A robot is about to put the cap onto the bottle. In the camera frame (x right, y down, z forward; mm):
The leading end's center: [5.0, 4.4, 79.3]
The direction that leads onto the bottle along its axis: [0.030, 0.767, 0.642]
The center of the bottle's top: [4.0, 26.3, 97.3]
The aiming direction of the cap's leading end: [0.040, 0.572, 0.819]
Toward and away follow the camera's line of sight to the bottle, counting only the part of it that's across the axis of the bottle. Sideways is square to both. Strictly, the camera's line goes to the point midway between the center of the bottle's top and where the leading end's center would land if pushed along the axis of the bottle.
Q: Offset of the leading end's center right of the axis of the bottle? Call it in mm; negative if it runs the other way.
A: +2
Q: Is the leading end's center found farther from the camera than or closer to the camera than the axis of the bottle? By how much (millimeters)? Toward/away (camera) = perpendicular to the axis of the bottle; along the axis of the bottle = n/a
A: 0 mm
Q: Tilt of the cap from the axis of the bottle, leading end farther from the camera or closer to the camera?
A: farther
